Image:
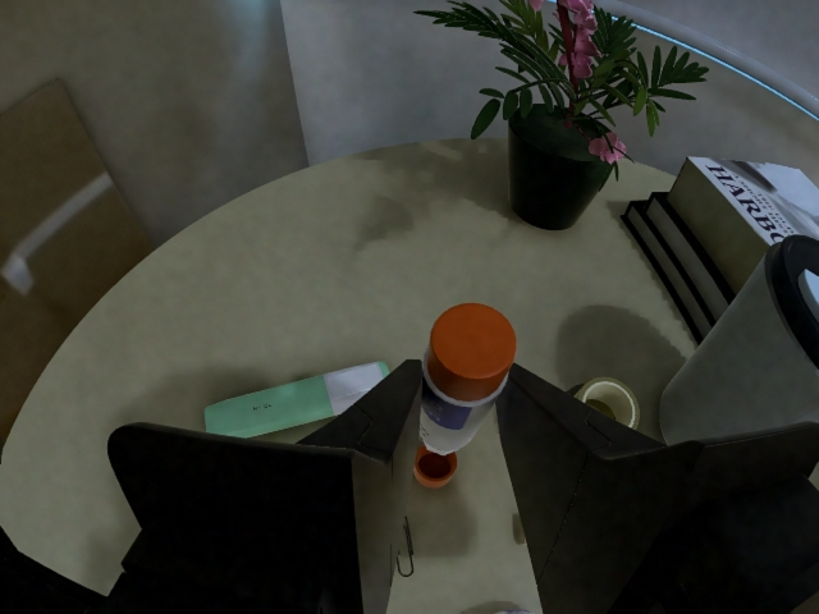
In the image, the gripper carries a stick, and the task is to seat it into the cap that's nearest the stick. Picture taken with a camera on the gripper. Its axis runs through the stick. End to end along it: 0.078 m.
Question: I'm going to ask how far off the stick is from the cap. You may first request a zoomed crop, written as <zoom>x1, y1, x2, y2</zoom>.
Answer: <zoom>330, 330, 520, 520</zoom>
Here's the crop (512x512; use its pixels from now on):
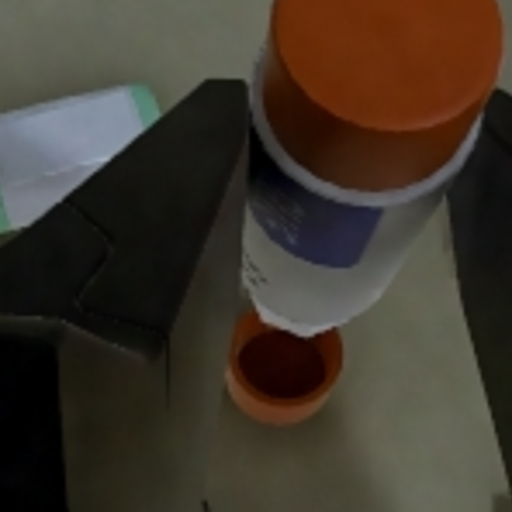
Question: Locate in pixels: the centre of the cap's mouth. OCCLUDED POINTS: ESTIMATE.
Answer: (285, 352)
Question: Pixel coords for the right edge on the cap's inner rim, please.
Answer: (335, 351)
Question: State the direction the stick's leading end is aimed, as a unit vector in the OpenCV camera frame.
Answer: [-0.01, 0.53, 0.85]
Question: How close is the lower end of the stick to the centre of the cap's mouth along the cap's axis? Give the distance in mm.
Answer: Hard to tell when looking along the axis: roughly 52 to 74 mm. A side view would settle it.
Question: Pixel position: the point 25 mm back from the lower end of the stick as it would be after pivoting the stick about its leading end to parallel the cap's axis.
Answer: (322, 214)
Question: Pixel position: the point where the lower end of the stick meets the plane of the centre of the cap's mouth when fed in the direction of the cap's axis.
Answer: (279, 369)
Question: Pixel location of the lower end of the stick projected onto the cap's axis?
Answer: (313, 257)
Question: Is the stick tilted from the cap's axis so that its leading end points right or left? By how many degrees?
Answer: 0 degrees
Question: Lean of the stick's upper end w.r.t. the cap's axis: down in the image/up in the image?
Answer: Down
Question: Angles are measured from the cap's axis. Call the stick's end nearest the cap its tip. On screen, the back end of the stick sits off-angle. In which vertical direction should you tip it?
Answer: Up
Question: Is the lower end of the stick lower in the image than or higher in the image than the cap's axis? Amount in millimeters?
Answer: 3 mm lower
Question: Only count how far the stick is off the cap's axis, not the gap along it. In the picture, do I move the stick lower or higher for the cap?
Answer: Move it higher in the picture.
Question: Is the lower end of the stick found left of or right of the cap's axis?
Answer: Left
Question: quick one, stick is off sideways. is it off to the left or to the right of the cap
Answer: to the left
